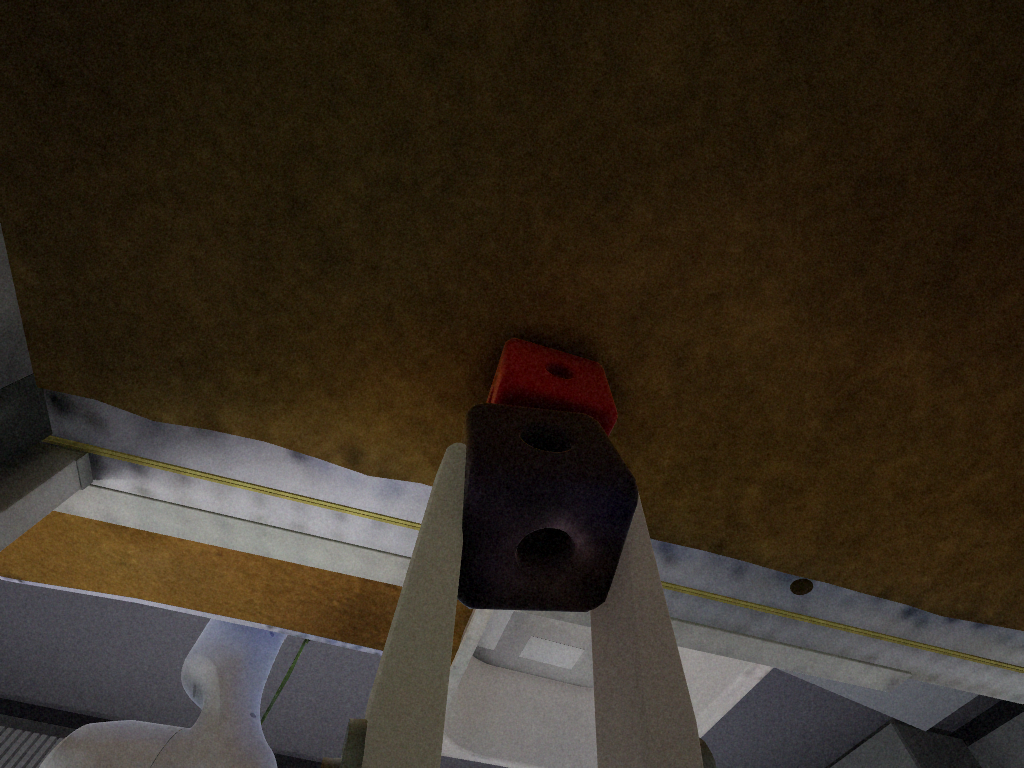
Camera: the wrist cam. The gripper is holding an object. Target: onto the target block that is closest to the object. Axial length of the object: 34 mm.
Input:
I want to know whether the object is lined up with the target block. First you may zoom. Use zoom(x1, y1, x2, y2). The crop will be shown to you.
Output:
zoom(340, 290, 670, 620)
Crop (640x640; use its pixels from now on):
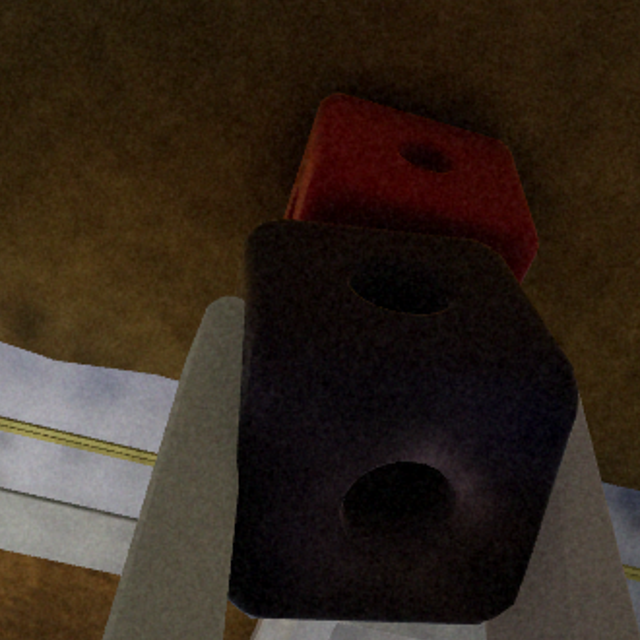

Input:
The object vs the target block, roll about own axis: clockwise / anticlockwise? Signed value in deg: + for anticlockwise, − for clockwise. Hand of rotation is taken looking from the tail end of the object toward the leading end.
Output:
+6.1

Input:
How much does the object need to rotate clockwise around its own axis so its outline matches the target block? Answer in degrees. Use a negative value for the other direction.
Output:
+6.1

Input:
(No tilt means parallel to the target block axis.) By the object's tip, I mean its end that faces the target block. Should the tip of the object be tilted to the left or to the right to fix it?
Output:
The tip should be tilted to the right.

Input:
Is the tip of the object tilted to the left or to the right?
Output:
The tip is tilted to the left.

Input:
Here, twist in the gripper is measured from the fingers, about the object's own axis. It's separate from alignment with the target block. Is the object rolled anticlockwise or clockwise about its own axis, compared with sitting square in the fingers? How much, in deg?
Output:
anticlockwise, 5.3°

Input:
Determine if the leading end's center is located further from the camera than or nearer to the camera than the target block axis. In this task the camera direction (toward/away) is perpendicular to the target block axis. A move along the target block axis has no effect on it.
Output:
further

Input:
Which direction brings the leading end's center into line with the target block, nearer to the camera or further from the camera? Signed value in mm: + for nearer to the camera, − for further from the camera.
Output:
+0.8

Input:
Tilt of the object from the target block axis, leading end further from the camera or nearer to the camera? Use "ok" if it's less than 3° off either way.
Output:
further

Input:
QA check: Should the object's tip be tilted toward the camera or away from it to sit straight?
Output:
The tip should be tilted 5.8° toward the camera.

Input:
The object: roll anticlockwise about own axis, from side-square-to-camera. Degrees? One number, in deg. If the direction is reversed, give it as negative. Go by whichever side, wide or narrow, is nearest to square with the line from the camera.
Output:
-23.2
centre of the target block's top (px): (391,307)
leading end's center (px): (352,333)
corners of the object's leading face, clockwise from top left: (248,209), (495,237), (441,440), (215,424)
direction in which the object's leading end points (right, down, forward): [-0.12, -0.38, 0.92]
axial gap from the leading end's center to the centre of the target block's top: 5.1 mm
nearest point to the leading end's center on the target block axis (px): (392,329)
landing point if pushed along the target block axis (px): (353,311)
